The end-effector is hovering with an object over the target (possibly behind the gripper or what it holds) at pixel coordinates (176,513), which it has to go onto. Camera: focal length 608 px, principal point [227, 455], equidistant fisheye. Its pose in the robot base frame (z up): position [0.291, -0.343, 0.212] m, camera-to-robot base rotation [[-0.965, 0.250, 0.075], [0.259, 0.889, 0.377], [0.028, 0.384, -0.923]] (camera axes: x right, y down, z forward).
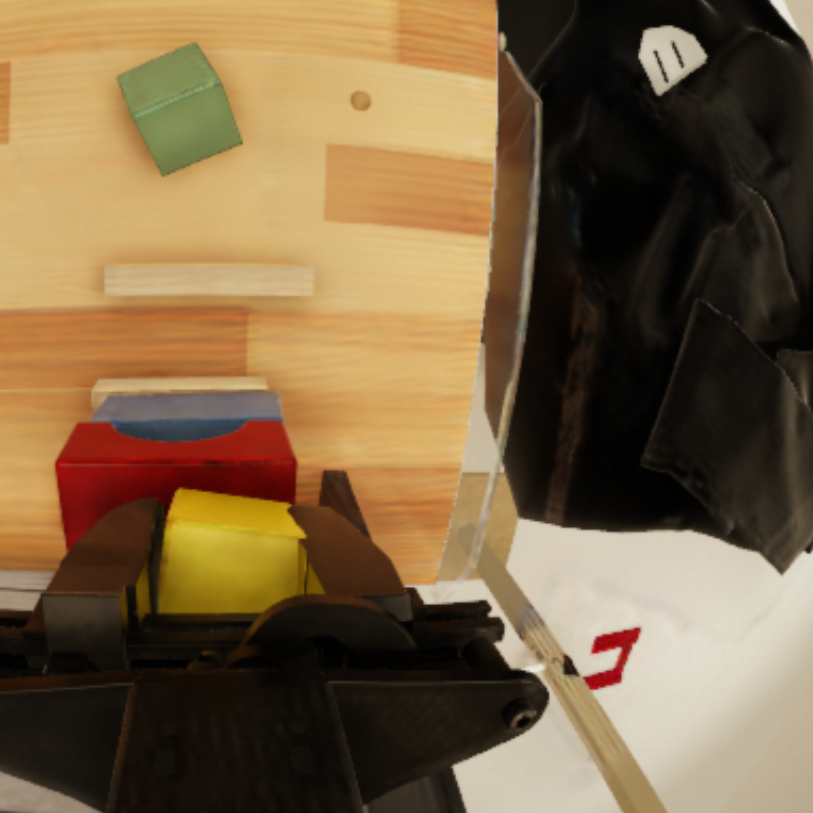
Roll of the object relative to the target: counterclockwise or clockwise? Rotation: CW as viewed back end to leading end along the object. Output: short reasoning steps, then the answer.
Across its leading end, its midline runs from [168, 543] to [282, 559]
Matched to the target, that would run from [168, 552] to [283, 550]
So it's rolled about 9° clockwise
So: Clockwise

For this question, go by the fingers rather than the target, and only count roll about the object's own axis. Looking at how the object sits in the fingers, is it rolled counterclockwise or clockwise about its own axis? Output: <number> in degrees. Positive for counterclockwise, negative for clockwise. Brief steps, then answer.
Across its leading end, its midline runs from [168, 543] to [282, 559]
Square in the fingers, that would run from [168, 552] to [283, 550]
So it's rolled about 9° clockwise
So: -9

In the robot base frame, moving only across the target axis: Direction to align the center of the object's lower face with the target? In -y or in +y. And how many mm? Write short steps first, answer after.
Move right ≈ -12.7 mm, along [-0.95, 0.30, 0.00]
Move away from the camera ≈ -6.6 mm, along [0.30, 0.95, 0.00]
y: -12.7 × 0.3 + -6.6 × 0.95 = -10.1 mm
So: -y, 10.1 mm

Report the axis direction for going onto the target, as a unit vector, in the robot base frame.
[0.00, 0.00, -1.00]

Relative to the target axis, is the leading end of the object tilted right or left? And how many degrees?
Right, 1 degree

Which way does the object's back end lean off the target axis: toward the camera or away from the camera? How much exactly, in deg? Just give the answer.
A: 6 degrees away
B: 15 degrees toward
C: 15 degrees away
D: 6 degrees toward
B

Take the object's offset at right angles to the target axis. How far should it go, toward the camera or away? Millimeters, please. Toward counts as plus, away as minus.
+6.6 mm

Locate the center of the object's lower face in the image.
[225, 551]

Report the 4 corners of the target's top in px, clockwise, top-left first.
[52, 460], [298, 458], [292, 561], [66, 562]

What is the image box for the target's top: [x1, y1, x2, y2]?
[52, 458, 298, 562]

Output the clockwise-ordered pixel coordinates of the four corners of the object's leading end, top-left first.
[176, 486], [292, 503], [273, 612], [161, 597]

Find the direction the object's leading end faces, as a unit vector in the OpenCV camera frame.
[-0.02, -0.13, 0.99]

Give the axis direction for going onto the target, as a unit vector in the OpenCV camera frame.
[-0.03, -0.38, 0.92]

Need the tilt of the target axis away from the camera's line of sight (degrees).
28 degrees

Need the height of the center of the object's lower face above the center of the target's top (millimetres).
7.1 mm

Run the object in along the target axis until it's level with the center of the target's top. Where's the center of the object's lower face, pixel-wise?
[225, 537]
